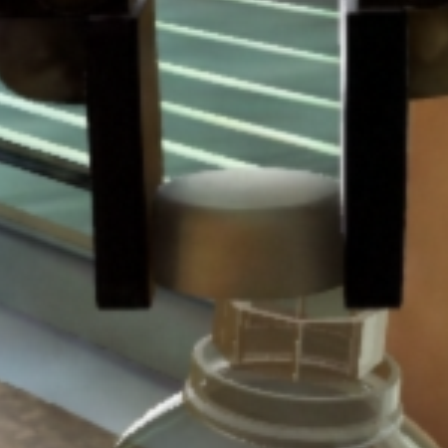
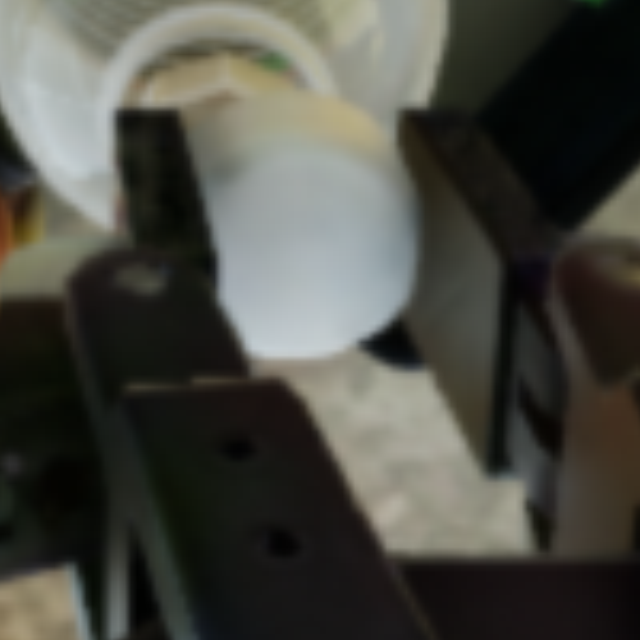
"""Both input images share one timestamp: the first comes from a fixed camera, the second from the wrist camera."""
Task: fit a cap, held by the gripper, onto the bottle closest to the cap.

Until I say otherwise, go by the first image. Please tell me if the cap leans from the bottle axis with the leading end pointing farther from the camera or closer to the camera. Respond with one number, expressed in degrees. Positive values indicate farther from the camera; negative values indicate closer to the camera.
-2
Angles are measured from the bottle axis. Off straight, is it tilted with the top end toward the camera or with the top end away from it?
Top away
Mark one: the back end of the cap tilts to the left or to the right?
left
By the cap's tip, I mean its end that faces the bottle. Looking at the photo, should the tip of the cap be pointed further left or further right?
It should be pointed further left.
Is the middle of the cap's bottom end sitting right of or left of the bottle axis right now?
Left
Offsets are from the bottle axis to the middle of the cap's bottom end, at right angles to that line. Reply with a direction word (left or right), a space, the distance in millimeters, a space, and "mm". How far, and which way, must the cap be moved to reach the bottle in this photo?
right 6.6 mm
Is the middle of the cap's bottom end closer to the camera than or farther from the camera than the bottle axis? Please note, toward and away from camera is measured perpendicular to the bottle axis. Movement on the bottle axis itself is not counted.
Farther
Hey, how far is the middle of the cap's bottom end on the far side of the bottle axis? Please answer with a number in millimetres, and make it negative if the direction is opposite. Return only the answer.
2.6
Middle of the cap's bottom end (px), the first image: (251, 270)
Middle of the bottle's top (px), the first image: (301, 294)
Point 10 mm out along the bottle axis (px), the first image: (308, 218)
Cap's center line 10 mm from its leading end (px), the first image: (250, 194)
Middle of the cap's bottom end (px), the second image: (283, 202)
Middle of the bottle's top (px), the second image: (221, 170)
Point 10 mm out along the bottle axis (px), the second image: (225, 213)
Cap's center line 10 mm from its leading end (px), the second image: (299, 250)
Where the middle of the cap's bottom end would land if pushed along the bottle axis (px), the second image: (281, 195)
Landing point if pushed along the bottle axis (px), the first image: (250, 283)
